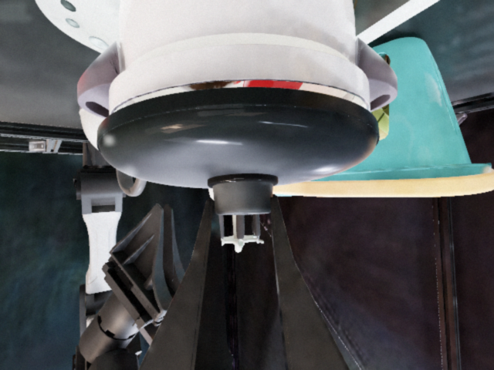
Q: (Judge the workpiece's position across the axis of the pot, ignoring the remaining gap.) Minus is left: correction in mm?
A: 1 mm
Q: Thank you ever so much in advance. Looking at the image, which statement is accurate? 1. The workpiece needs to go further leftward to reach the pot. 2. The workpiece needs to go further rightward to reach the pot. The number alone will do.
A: 2
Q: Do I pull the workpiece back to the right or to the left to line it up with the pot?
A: right
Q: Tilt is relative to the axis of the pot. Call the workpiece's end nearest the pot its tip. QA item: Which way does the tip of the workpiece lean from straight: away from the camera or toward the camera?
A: The tip leans 6.5° away from the camera.
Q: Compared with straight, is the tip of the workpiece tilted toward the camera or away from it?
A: The tip is tilted 6.5° away from the camera.
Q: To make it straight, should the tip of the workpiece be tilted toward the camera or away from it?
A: The tip should be tilted 6.5° toward the camera.
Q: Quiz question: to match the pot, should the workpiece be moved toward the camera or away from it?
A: Away from it
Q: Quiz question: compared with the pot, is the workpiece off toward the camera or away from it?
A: Toward it
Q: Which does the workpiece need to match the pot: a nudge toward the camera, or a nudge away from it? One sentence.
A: It needs a nudge away from the camera.
